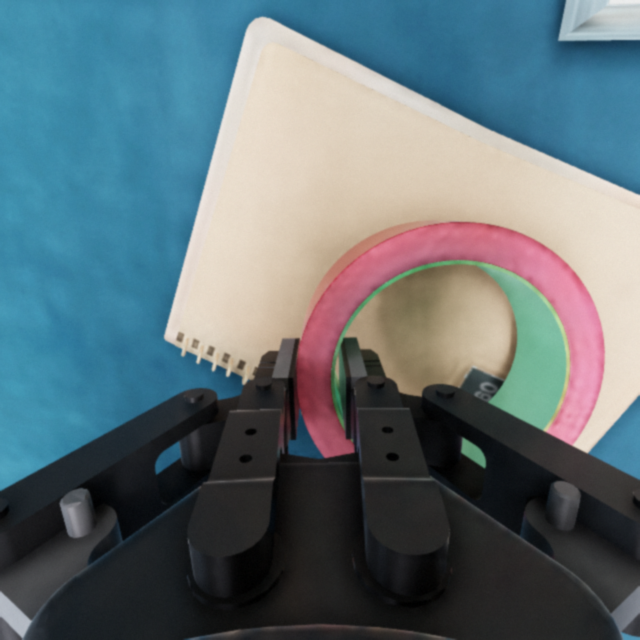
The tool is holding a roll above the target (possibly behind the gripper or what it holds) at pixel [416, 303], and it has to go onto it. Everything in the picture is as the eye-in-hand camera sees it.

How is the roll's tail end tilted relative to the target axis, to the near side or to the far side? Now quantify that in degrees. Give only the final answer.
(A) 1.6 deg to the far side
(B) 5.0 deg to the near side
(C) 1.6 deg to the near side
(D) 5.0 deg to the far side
B
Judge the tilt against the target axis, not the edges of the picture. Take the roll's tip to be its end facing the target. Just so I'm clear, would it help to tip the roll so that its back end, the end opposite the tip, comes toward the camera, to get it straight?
No
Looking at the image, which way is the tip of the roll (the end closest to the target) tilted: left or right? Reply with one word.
left
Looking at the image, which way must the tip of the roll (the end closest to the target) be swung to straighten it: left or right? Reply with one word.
right
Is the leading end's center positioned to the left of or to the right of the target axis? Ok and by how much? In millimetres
0.4 mm right
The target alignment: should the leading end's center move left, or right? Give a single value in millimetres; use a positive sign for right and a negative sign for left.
-0.4
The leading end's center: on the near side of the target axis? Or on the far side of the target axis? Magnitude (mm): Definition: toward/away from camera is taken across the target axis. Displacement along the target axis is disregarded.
14.5 mm to the far side
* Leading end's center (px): [424, 346]
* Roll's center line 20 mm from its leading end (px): [437, 363]
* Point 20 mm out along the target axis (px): [418, 319]
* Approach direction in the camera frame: [0.17, -0.36, 0.92]
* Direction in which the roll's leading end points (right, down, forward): [0.00, -0.25, 0.97]
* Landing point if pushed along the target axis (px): [422, 333]
